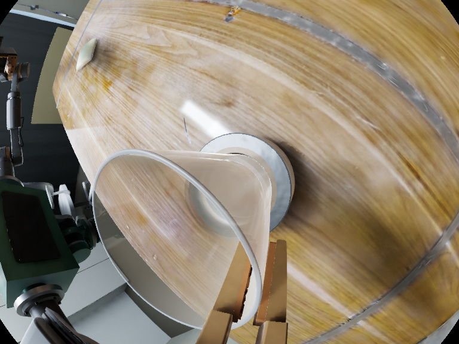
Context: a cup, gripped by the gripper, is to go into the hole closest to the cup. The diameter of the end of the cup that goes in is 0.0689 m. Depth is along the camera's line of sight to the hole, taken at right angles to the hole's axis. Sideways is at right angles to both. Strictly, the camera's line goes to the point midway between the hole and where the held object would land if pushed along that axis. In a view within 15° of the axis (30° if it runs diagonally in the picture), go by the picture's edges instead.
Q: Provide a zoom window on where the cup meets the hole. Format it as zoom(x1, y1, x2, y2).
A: zoom(160, 90, 390, 320)
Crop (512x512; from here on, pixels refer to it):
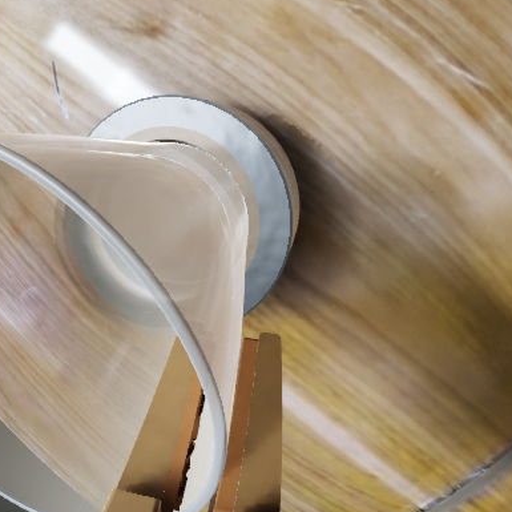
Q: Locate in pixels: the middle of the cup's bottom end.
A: (174, 217)
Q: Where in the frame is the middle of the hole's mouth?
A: (166, 220)
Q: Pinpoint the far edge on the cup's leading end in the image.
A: (119, 246)
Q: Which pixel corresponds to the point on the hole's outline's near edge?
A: (235, 182)
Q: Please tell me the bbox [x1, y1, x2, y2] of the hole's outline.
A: [96, 139, 246, 296]
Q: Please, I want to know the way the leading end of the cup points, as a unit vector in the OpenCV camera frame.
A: [0.38, -0.22, 0.90]
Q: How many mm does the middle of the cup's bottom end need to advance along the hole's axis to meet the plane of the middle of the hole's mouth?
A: 15.6 mm
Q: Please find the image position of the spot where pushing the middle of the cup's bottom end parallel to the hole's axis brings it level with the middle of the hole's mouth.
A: (187, 210)
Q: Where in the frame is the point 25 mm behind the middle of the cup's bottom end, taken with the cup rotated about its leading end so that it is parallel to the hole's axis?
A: (147, 231)
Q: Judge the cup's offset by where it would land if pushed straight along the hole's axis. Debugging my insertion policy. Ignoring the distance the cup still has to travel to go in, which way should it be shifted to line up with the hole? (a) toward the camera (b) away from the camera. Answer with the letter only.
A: b
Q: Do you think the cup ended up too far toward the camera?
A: Yes
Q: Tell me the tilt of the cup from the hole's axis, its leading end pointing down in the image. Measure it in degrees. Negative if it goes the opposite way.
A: -6
